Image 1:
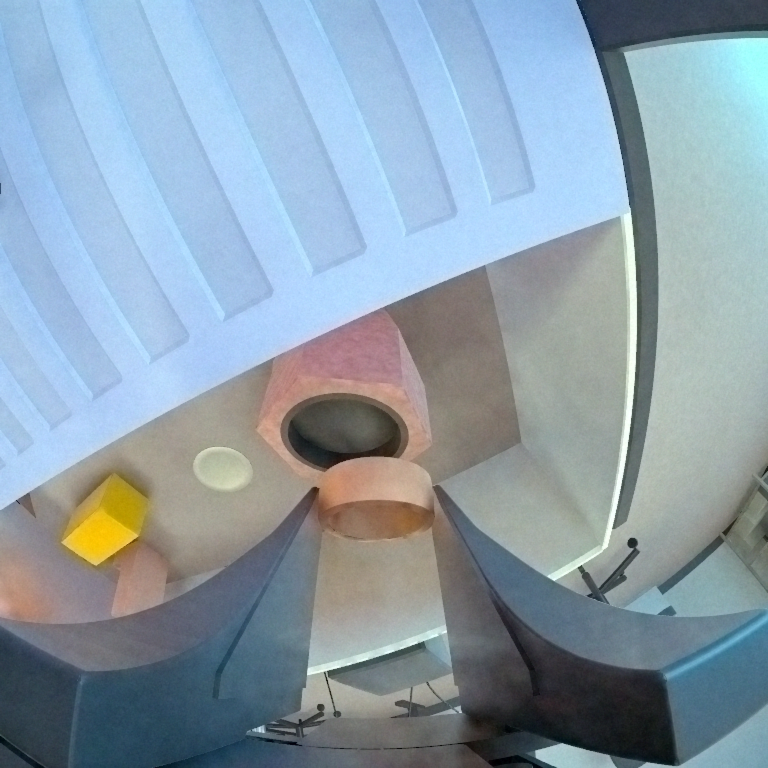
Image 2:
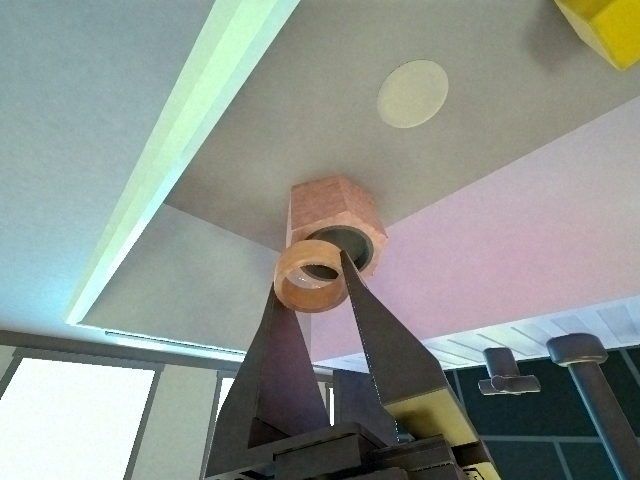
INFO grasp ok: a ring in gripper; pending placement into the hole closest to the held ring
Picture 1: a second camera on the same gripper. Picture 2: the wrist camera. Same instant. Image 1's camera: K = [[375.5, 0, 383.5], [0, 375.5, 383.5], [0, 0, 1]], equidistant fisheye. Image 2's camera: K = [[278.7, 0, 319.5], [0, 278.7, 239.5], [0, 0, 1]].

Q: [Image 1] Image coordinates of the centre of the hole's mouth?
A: [344, 439]

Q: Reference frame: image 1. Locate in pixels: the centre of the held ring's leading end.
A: [375, 484]

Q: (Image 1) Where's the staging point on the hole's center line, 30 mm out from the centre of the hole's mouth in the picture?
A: [339, 511]

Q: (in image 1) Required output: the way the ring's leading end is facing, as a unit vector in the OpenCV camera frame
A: [-0.02, -0.73, 0.68]

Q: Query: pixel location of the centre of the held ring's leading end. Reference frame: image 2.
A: [312, 268]

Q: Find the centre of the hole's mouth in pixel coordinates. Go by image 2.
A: [335, 255]

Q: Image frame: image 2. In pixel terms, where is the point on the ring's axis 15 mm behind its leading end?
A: [313, 287]

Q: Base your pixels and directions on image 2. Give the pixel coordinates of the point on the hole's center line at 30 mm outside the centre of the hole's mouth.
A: [343, 294]

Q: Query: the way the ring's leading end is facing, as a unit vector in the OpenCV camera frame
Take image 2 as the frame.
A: [-0.05, -0.59, 0.81]

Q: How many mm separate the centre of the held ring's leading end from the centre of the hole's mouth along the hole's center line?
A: 13.0 mm

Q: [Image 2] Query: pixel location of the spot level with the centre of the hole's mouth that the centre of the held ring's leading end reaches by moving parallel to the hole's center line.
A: [310, 252]

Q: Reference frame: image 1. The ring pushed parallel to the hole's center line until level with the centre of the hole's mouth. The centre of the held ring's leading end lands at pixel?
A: [375, 456]

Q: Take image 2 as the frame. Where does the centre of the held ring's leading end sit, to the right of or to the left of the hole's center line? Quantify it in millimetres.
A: Left, 14.7 mm

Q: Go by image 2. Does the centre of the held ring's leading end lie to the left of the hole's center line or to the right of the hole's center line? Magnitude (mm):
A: Left, 14.7 mm

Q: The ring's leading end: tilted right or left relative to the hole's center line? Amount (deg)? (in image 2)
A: Right, 2 degrees

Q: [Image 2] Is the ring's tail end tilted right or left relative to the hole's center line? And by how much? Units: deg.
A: Left, 2 degrees

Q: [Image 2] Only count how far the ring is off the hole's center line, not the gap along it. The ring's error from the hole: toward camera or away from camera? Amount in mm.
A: Toward camera, 5.7 mm.

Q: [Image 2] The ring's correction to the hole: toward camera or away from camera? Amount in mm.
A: Away from camera, 5.7 mm.

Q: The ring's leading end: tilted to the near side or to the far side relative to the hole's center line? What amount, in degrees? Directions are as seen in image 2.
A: Far side, 4 degrees

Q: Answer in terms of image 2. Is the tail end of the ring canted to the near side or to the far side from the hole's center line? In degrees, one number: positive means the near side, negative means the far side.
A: 4
